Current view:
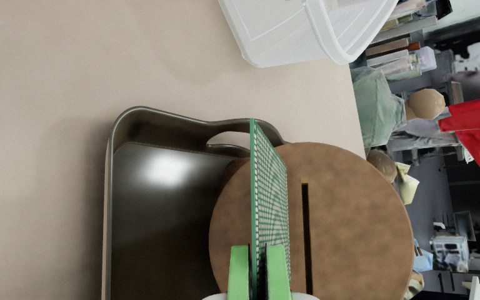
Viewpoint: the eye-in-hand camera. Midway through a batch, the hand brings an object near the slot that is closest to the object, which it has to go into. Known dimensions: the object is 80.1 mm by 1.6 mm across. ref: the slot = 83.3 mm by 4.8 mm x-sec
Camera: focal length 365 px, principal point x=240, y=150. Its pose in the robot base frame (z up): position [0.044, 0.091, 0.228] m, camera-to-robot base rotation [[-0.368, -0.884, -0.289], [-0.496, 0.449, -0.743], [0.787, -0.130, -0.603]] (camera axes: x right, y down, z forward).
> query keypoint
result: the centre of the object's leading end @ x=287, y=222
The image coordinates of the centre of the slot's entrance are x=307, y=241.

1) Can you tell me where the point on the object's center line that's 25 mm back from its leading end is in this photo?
x=283, y=221
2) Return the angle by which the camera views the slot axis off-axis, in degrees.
4
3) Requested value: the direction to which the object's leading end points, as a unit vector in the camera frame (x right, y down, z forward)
[0.23, 0.21, 0.95]
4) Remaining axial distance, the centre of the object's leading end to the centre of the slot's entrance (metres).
Hard to tell when looking along the axis: about 0.000 to 0.023 m. A side view would settle it.
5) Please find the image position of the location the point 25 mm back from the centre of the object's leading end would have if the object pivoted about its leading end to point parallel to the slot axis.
x=286, y=223
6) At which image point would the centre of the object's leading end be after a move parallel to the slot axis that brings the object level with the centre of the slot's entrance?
x=287, y=222
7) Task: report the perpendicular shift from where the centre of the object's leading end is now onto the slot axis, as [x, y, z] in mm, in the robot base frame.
[-15.0, 2.2, 11.6]
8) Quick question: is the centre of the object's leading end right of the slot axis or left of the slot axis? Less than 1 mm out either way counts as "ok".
left
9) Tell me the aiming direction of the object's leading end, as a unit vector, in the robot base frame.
[-0.55, -0.73, -0.42]
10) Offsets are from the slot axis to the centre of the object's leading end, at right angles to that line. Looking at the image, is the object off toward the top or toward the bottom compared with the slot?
It's off toward the top of the image.
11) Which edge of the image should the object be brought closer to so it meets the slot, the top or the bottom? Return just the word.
bottom
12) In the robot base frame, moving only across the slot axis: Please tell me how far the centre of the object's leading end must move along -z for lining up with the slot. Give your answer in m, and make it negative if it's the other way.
-0.012
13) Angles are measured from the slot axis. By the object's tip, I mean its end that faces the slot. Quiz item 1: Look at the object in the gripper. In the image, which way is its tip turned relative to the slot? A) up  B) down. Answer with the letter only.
B
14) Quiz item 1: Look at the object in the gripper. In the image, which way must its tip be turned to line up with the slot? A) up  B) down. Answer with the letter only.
A
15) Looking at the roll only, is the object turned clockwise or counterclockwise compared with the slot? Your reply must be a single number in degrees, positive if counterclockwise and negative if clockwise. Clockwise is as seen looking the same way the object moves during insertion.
0
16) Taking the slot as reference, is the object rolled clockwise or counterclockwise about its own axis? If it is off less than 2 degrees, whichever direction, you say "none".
none
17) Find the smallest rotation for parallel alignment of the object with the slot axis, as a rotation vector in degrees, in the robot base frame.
[4, -4, 2]
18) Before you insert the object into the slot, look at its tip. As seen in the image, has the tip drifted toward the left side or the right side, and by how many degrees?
The right side, 5 degrees
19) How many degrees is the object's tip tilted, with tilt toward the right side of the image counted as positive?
5°
